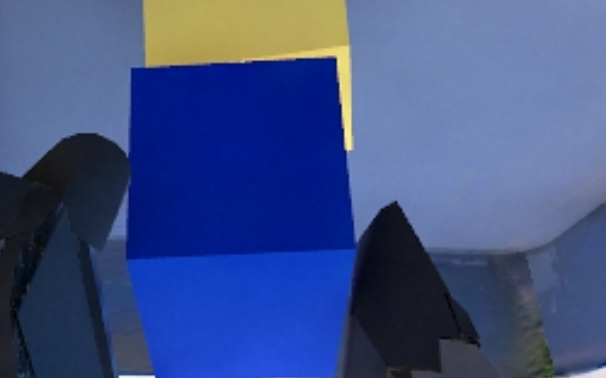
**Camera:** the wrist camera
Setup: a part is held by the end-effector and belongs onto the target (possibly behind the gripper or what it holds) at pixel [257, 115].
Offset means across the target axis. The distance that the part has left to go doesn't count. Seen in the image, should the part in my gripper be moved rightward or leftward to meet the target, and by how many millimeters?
Rightward, 3 mm
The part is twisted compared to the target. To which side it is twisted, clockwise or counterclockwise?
Clockwise
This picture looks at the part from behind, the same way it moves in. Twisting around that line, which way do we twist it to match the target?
Counterclockwise.
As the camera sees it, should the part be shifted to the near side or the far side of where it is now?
the near side
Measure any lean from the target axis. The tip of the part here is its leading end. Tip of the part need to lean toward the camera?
Yes
